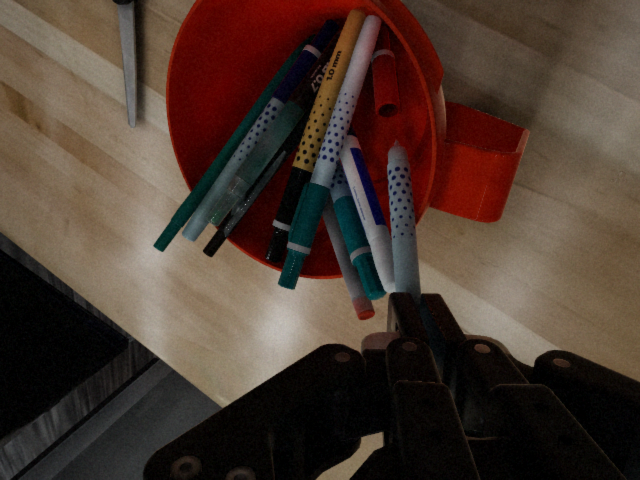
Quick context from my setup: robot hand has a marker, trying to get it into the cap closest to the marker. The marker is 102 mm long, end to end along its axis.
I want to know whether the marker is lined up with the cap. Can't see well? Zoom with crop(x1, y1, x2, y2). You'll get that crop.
crop(320, 80, 480, 240)
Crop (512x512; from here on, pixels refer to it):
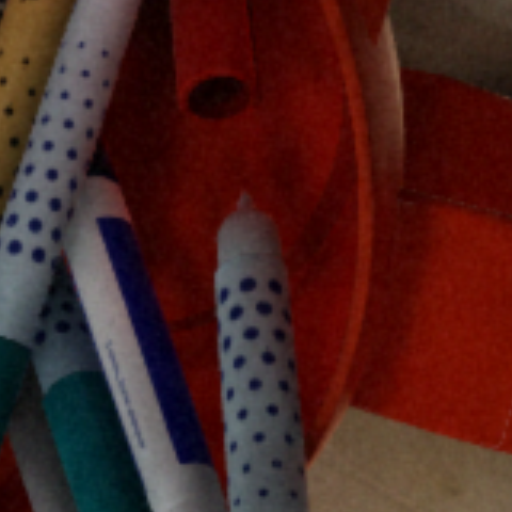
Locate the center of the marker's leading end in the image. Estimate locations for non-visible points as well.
[244, 192]
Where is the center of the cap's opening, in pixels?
[218, 98]
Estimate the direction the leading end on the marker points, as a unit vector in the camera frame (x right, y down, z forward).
[0.02, -0.88, 0.48]
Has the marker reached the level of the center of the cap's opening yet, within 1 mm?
No
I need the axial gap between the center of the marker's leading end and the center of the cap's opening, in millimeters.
15.5 mm
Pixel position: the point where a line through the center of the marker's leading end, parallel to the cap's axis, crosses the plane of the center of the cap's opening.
[236, 107]
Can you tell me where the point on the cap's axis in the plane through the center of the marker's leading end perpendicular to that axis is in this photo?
[227, 183]
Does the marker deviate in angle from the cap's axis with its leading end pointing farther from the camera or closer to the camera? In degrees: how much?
Farther, 4°
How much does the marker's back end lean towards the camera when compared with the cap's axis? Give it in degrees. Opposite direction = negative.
4
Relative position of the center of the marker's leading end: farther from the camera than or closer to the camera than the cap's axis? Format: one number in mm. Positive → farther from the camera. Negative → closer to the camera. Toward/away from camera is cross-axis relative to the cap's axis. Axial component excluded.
2.6
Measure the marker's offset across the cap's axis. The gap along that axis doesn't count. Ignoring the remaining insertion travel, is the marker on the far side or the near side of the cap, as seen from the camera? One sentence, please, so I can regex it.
It is on the far side.
